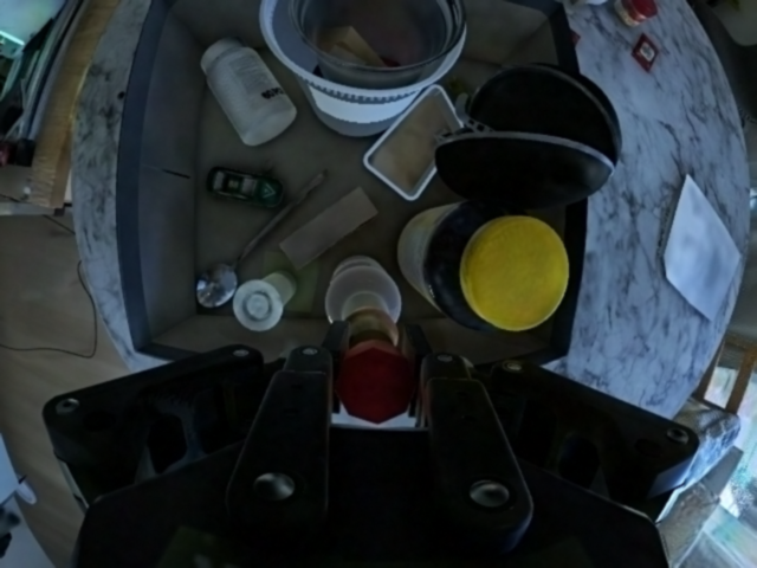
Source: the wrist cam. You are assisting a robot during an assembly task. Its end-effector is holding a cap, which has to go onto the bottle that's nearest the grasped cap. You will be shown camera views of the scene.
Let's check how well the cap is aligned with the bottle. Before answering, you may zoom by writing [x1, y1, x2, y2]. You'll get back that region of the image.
[300, 290, 420, 410]
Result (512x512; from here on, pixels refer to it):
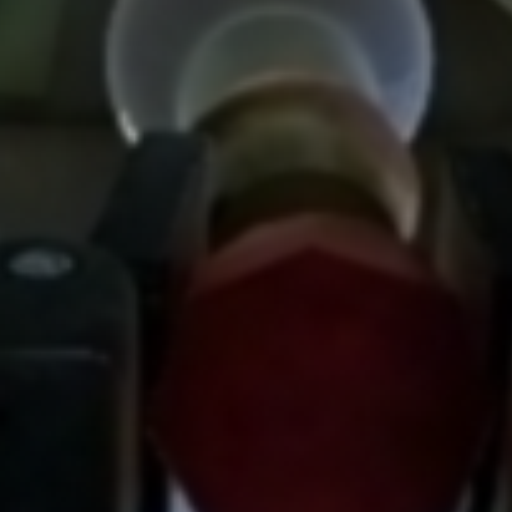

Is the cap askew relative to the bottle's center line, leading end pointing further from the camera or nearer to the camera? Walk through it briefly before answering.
Leading end at [320, 360]
10 mm back along its center line: [322, 397]
If it were straight, that would be at [330, 417]
The difference has a component of 19.6 px nearer to the camera
At about 12.34 px/mm, that's 19.6 / 12.34 = 1.6 mm
Its rear end leans asin(1.6 / 10) = 9° that way, so its leading end points further from the camera
So: further

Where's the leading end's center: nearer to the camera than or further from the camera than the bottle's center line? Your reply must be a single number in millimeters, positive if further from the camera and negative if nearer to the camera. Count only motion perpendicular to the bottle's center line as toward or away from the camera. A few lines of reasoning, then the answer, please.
Leading end at [320, 360], bottle at [305, 263]
Gap along the axis ≈ 20.7 mm
Pushed straight on, it lands at [304, 268]
Its miss has a component of 4.6 px further from the camera
Scale that way ≈ 10.16 px/mm
Offset = 4.6 / 10.16 = 0.5 mm
So: 0.5
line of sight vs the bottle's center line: 21 degrees
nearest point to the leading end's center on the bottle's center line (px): [321, 355]
